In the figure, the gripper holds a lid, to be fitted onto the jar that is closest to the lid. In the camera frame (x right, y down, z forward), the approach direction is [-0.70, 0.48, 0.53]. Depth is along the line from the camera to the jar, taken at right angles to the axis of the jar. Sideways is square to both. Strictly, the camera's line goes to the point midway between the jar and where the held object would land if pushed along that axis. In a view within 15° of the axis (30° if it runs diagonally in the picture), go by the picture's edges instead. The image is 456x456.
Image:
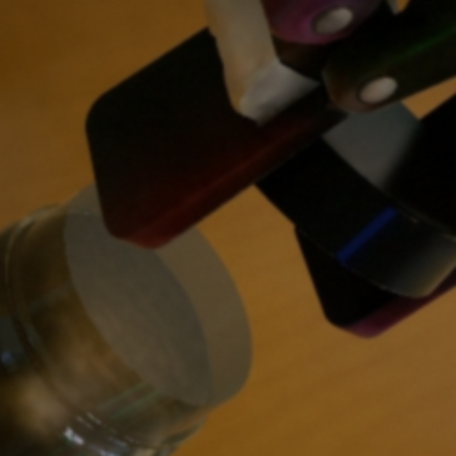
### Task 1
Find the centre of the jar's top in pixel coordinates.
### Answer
(159, 291)
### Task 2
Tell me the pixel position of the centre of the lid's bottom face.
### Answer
(313, 181)
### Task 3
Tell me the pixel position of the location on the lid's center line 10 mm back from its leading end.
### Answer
(363, 128)
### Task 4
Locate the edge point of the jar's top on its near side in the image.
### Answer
(99, 333)
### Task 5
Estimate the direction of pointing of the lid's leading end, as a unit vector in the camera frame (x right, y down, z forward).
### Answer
[-0.66, 0.69, 0.30]
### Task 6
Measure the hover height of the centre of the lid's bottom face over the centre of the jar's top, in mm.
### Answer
31.5 mm
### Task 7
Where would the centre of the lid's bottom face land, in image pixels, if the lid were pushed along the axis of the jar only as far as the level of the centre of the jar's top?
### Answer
(151, 293)
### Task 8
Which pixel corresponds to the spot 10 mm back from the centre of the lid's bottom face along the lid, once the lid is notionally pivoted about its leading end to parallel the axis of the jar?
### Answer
(366, 143)
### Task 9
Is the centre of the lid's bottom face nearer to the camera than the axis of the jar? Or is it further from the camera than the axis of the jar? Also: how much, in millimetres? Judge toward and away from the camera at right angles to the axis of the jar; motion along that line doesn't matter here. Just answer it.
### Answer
nearer, 1.9 mm
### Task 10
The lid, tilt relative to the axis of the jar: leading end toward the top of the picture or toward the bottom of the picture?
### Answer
down
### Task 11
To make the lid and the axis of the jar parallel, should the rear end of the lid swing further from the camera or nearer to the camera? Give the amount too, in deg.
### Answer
nearer, 15 degrees
